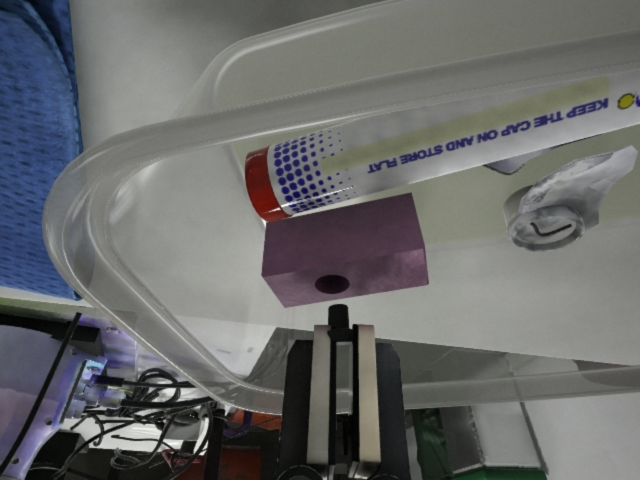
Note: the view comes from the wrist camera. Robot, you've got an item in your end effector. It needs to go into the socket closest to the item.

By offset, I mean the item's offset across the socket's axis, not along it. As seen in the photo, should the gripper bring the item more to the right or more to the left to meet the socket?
It should bring it more to the left.

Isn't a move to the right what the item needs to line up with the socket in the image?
No

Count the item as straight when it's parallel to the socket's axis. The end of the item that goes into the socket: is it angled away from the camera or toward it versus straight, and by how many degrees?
Toward the camera, 16.6°

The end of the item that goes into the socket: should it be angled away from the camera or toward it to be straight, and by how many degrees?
Away from the camera, 16.6°

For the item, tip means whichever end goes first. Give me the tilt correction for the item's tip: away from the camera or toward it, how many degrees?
Away from the camera, 16.6°
